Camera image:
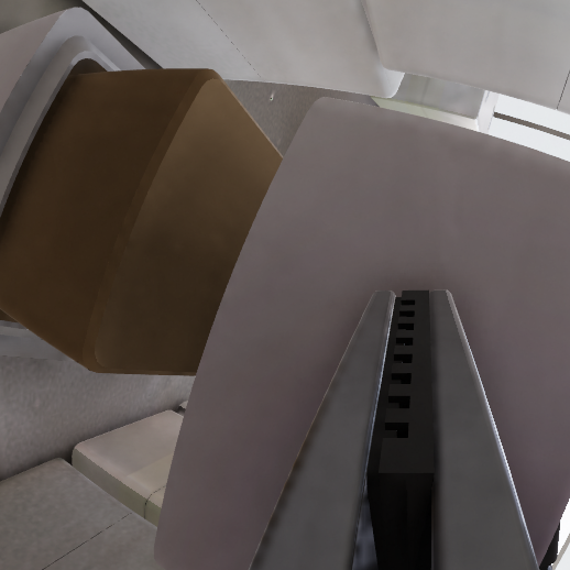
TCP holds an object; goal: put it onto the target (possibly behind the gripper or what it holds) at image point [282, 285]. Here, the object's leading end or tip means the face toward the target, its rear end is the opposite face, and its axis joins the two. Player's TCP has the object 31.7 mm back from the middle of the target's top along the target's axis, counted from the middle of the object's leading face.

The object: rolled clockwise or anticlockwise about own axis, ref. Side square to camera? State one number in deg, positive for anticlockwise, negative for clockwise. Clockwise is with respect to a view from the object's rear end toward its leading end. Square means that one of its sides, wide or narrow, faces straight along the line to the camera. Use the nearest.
3
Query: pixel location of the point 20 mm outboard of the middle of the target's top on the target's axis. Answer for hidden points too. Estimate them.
(324, 298)
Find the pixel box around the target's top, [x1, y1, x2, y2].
[84, 61, 361, 377]
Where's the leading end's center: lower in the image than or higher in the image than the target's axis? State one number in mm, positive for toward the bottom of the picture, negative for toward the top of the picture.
21.5
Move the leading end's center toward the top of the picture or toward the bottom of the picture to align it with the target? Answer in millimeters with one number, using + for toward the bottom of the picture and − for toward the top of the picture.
-21.5
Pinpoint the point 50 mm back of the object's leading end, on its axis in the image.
(452, 399)
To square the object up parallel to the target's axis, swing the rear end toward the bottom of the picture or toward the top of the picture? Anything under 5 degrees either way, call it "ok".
ok
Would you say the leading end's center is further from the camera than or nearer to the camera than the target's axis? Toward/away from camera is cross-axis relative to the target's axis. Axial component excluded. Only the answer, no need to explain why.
Further
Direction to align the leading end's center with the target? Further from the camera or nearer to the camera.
Nearer
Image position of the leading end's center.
(346, 359)
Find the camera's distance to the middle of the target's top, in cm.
18.2 cm
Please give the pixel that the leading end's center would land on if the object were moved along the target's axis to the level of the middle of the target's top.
(284, 337)
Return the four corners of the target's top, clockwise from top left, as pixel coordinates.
(212, 61), (361, 255), (318, 377), (84, 372)
